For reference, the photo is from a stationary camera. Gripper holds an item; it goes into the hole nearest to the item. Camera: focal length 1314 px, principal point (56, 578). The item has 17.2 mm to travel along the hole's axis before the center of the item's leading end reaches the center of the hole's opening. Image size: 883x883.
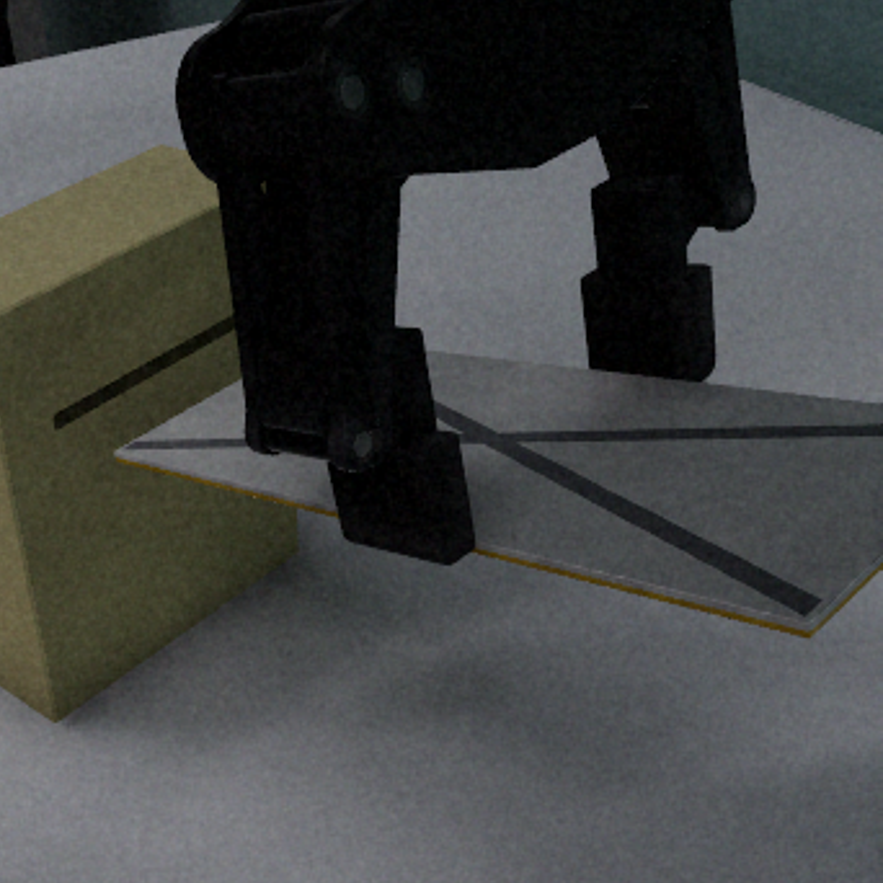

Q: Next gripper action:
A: Tilt the item's tail end 7° down in the image and 8° away from the camera, pivoting on its leading end. Move the item 1.5 mm up in the image and 1.2 mm towards the camera. Then guide it straight in.
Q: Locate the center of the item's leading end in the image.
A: (219, 396)
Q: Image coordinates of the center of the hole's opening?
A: (157, 364)
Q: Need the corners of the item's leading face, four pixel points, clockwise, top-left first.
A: (113, 451), (314, 336), (316, 347), (116, 462)
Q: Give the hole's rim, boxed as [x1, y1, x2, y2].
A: [52, 303, 252, 431]
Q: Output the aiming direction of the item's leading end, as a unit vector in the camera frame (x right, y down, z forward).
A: [-0.60, -0.23, 0.77]
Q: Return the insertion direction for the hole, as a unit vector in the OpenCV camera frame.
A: [-0.65, -0.37, 0.66]
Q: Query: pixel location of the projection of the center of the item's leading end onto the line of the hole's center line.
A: (219, 387)
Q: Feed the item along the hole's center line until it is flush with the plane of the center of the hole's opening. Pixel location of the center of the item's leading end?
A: (158, 373)
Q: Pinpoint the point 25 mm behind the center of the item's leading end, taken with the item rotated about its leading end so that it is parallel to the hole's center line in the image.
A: (318, 434)
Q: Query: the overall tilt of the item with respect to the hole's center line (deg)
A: 11
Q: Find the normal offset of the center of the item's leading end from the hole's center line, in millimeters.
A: 2.0
